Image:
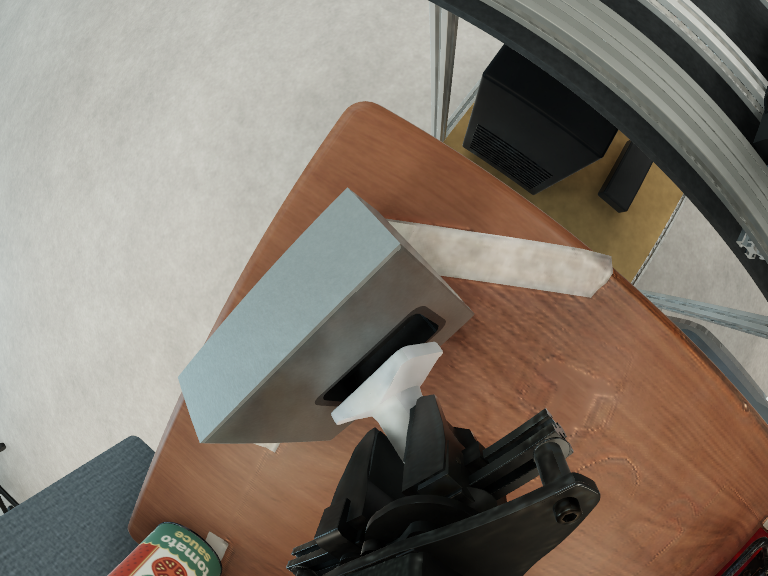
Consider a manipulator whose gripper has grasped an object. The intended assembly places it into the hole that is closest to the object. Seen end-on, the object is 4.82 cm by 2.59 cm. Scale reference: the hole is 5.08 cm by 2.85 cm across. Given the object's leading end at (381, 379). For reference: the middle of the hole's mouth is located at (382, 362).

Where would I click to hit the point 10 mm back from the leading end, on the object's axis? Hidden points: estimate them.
(395, 400)
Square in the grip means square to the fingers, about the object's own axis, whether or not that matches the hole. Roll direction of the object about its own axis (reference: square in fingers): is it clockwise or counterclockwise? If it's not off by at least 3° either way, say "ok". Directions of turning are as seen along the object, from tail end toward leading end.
Counterclockwise
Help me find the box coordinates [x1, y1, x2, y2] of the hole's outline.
[318, 310, 441, 402]
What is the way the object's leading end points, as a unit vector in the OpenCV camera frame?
[-0.51, -0.74, 0.44]
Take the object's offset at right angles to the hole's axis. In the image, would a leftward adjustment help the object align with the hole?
No
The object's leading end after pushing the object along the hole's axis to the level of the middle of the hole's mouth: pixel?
(374, 368)
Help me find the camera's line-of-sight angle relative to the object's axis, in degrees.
75
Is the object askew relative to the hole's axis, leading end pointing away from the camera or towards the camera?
Towards
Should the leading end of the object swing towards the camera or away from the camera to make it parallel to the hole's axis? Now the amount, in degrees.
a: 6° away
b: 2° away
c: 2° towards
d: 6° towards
a
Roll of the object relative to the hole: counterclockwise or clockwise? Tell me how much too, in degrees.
17° counterclockwise
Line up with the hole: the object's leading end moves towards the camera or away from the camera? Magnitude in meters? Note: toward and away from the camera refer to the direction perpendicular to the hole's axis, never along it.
0.0004 m towards
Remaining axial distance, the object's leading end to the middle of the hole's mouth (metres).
0.0056 m
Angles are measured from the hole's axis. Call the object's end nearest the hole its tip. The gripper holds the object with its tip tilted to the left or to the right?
The tip is tilted to the right.
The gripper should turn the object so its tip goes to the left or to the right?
So the tip goes to the left.
